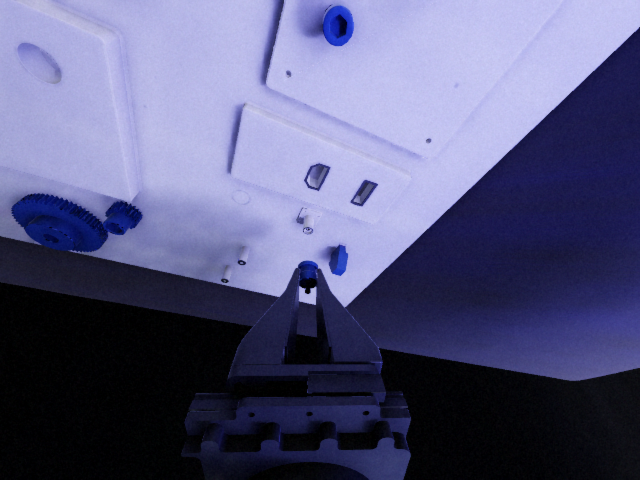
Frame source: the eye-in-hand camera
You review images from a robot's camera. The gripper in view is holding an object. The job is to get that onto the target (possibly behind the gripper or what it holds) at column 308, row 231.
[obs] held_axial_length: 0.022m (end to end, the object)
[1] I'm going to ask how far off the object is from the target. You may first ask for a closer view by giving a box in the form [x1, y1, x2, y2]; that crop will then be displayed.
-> [250, 200, 350, 300]
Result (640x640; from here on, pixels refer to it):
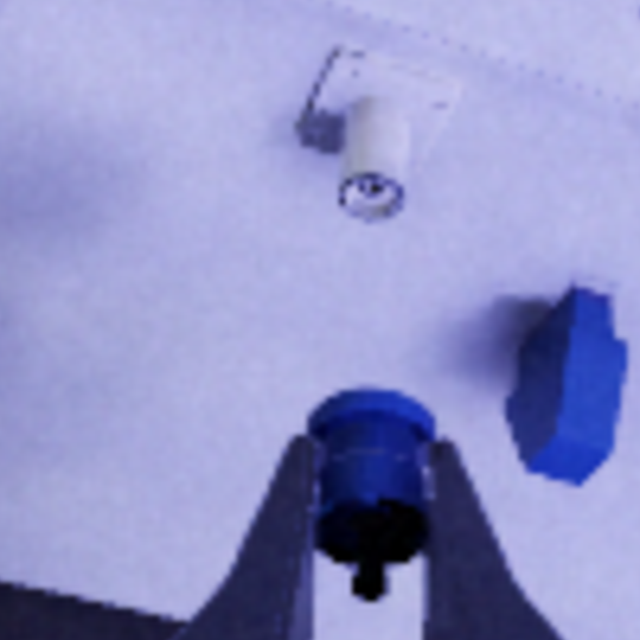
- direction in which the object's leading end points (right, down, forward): [-0.01, -0.72, 0.70]
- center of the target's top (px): x=371, y=200
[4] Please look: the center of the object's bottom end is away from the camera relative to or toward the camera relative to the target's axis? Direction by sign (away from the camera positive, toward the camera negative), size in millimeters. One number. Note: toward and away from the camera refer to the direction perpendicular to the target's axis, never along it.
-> 1.5
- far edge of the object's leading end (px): x=368, y=465
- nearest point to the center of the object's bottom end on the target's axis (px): x=357, y=416
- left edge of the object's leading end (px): x=305, y=423
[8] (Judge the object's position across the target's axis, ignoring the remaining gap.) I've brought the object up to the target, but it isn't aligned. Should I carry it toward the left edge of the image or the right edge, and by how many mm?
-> The left edge, 1.7 mm
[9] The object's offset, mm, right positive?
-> 1.7 mm
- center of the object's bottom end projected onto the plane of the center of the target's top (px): x=384, y=209
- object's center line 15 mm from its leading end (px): x=368, y=537
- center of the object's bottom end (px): x=371, y=425
